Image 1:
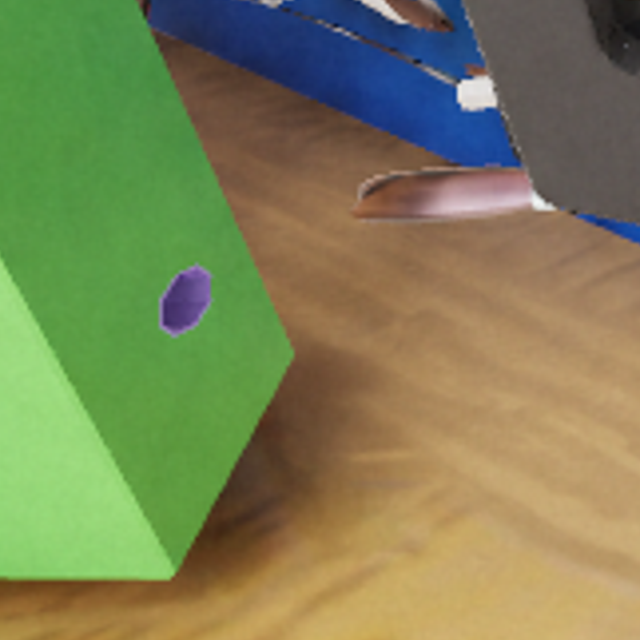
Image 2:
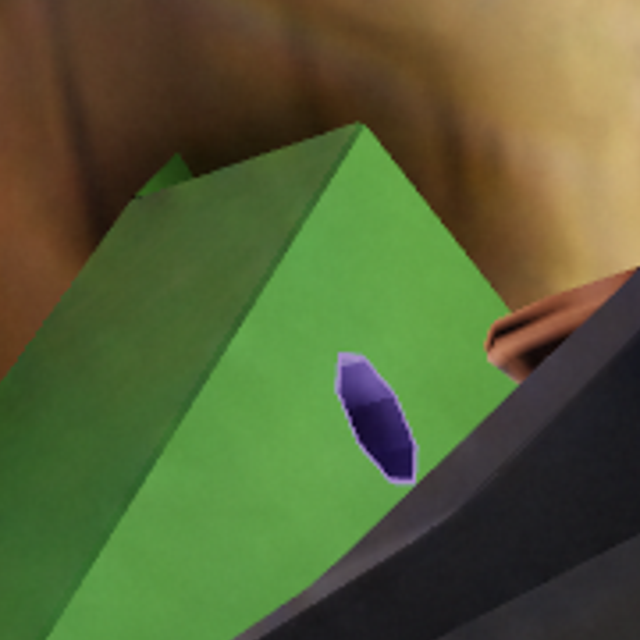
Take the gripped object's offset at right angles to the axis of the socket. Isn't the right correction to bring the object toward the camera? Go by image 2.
No
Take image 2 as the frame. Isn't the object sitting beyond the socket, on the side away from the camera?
No
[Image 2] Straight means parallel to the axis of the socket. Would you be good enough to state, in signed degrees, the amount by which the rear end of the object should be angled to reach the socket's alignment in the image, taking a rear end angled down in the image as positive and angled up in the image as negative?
+5°
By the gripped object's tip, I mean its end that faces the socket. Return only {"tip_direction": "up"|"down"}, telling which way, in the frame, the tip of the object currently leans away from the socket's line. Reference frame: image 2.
{"tip_direction": "down"}
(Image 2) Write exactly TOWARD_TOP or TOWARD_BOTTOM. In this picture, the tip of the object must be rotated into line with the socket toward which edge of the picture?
TOWARD_TOP
